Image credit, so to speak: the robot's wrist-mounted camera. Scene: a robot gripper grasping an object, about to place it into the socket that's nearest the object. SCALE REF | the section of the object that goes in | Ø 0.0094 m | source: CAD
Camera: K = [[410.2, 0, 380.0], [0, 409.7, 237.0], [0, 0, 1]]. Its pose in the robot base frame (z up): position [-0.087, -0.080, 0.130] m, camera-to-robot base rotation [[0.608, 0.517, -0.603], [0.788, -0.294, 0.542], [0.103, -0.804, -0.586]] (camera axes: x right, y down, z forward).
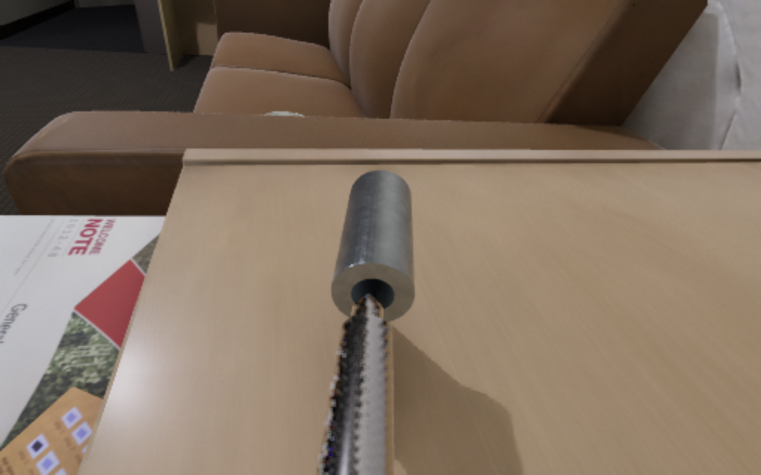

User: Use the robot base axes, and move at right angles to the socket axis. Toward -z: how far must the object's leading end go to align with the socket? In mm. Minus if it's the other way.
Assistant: 13.8

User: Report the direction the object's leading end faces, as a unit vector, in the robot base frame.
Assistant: [-0.76, 0.63, -0.16]

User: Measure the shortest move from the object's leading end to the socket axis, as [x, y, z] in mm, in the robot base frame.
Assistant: [0.8, 1.0, -13.8]

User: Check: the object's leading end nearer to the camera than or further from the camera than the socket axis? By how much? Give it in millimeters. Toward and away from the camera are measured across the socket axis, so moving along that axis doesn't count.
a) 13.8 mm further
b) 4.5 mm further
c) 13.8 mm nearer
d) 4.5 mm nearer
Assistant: c

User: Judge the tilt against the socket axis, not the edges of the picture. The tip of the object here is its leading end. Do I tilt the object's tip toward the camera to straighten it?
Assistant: Yes.

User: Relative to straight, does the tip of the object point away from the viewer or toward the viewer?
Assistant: away

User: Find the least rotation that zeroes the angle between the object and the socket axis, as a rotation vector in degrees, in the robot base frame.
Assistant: [6, 7, 0]
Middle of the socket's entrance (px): (372, 295)
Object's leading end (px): (368, 296)
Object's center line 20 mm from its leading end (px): (363, 369)
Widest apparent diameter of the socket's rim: 44 px
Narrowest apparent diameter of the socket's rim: 32 px
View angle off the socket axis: 44.0 deg
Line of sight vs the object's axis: 34.9 deg
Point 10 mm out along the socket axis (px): (370, 325)
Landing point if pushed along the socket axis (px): (372, 251)
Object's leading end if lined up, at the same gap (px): (368, 341)
